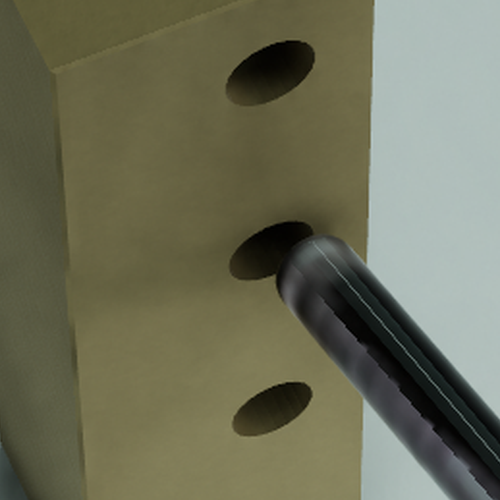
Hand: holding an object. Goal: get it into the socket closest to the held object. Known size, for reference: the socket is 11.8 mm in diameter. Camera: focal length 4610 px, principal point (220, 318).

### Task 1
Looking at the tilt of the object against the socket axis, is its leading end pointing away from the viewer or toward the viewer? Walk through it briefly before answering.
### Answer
If it were straight, the object would be seen about 61° from end-on
It's seen about 44° from end-on
Its back end leans 61 - 44 = 17° toward the viewer, so its leading end points away from the viewer
Final answer: away

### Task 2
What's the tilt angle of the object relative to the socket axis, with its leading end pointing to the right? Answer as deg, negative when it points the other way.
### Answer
-8
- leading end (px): (308, 264)
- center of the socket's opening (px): (271, 251)
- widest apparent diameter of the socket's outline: 93 px
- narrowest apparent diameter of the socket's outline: 46 px
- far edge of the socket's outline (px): (282, 271)
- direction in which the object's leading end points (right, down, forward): [-0.44, -0.54, 0.72]
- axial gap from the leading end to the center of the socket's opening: 3.7 mm
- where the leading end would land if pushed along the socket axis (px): (296, 242)
